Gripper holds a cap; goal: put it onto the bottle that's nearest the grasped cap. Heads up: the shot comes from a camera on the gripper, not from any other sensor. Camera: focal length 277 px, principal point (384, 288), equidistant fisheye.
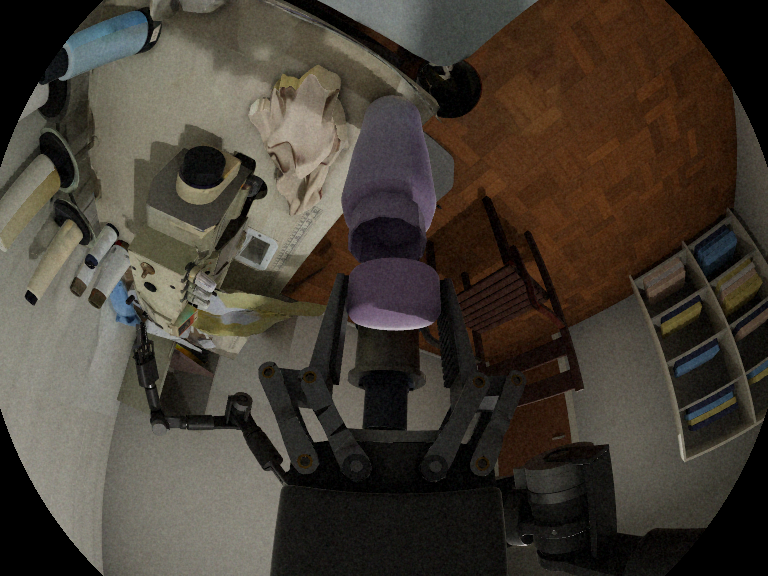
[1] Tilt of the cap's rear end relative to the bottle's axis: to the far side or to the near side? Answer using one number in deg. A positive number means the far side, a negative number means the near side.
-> +13.7

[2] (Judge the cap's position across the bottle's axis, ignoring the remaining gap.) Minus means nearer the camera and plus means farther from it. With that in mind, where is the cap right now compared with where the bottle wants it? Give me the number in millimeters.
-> +13 mm
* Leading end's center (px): (394, 278)
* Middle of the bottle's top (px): (386, 245)
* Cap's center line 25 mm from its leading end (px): (393, 317)
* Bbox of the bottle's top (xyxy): [348, 215, 426, 270]
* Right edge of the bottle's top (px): (426, 247)
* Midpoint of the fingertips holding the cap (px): (393, 283)
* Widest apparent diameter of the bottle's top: 78 px
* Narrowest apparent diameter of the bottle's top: 55 px
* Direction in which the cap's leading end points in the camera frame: [0.03, -0.92, 0.38]
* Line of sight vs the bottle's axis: 44.9 deg
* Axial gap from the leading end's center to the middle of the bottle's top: 16 mm
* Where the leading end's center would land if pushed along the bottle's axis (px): (394, 259)
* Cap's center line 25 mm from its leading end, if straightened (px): (393, 313)
